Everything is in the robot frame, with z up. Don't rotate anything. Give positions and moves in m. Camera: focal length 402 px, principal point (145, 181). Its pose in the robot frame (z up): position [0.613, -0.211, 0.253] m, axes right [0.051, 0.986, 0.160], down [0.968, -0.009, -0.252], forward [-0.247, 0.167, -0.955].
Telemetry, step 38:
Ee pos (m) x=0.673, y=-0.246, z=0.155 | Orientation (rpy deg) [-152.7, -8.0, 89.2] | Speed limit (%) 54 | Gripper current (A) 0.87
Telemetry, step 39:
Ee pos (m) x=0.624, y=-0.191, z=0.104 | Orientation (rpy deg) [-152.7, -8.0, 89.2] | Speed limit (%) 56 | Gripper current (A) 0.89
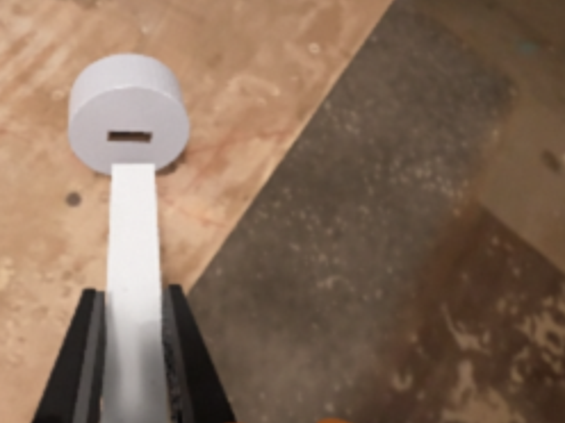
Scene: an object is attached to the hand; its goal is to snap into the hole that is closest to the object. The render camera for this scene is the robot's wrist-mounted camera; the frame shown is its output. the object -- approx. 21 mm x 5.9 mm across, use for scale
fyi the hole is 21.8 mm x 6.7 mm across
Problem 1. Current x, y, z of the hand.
x=0.624, y=-0.191, z=0.104
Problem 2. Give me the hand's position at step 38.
x=0.673, y=-0.246, z=0.155
